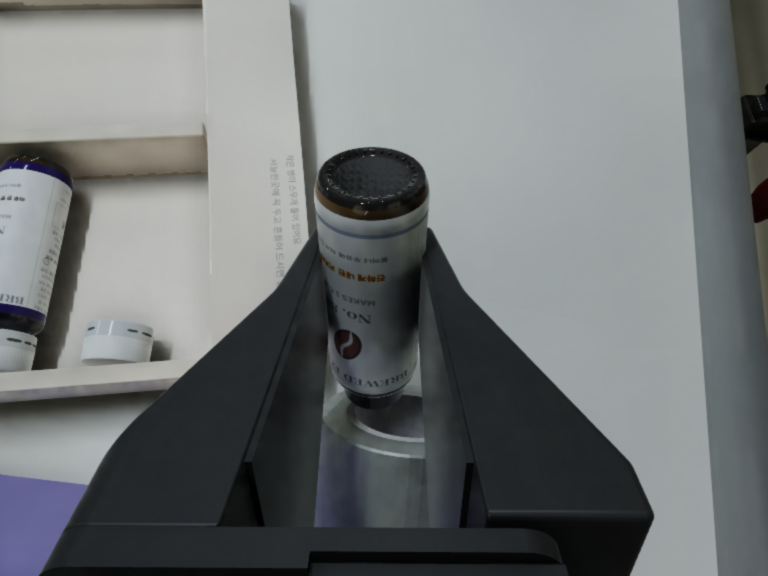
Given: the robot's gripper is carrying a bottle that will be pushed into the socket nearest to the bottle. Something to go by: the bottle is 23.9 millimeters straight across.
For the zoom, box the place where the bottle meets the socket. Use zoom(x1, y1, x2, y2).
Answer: zoom(110, 100, 550, 540)
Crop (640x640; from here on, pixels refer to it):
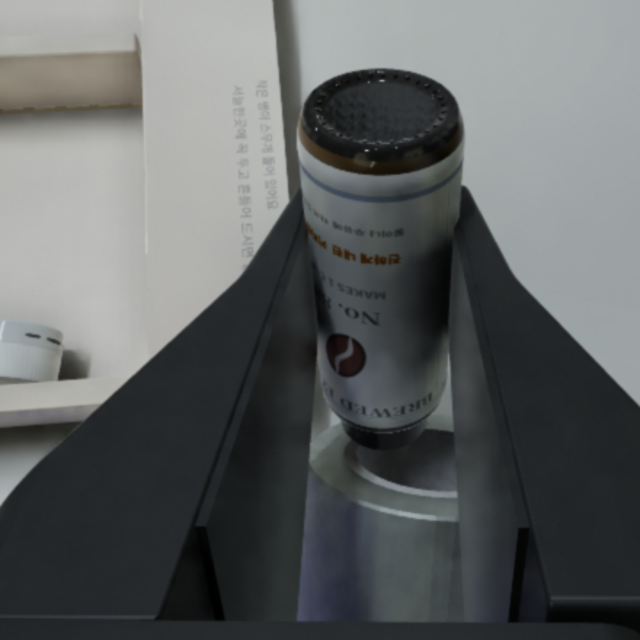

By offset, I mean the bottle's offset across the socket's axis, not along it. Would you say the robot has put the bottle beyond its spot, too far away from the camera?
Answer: Yes

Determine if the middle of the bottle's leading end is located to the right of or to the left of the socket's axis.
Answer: Left

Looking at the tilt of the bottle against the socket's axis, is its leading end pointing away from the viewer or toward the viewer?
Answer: Away

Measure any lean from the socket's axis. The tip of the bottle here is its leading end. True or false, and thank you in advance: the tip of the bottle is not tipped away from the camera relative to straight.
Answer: False

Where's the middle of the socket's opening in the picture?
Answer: x=433, y=457

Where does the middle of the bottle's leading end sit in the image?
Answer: x=383, y=412

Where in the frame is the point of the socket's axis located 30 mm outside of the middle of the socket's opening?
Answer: x=445, y=304

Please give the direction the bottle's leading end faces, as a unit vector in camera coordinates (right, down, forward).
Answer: [-0.01, 0.73, 0.69]

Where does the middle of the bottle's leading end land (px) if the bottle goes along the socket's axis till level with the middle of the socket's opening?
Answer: x=381, y=441

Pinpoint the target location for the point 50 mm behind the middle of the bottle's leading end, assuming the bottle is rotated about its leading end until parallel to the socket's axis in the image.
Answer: x=402, y=159
